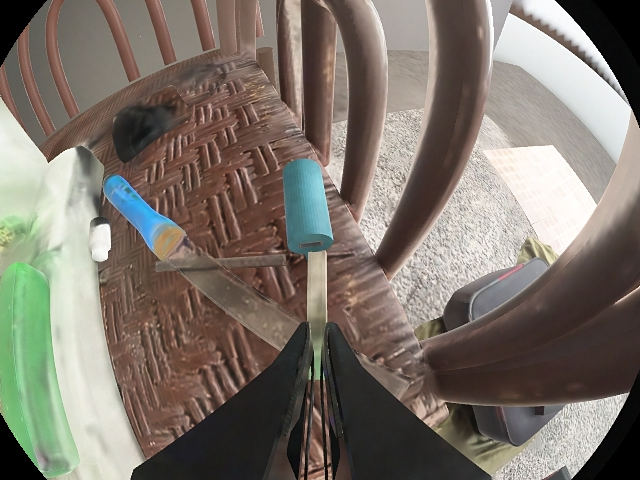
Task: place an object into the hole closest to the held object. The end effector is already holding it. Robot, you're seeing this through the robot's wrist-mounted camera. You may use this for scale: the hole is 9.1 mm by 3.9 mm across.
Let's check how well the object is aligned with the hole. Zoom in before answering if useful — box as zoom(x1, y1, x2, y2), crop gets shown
zoom(260, 230, 360, 330)
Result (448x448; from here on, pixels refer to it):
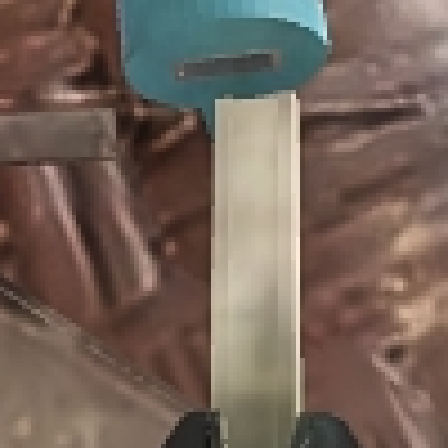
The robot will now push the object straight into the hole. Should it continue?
Not yet. Tilt the object's rear end 7 degrees right, pivoting on its leading end. Roll it 13 degrees clockwise, as seen from its rear end. Shift the object 2.5 mm left and 2.4 mm closer to the camera. Then slide it straight in.
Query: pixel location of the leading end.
[256, 100]
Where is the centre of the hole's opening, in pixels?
[227, 65]
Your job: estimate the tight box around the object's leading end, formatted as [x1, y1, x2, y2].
[215, 90, 298, 109]
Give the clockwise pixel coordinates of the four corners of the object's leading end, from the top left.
[215, 98], [291, 90], [298, 101], [223, 109]
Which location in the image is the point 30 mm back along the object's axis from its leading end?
[255, 393]
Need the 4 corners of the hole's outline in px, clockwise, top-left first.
[180, 62], [271, 51], [271, 68], [183, 79]
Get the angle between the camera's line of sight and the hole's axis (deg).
64 degrees
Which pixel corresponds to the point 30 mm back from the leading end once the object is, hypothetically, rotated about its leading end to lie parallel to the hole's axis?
[297, 390]
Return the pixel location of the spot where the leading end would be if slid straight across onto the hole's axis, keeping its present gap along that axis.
[230, 93]
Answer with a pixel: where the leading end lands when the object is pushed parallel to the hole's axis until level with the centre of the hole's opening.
[253, 72]
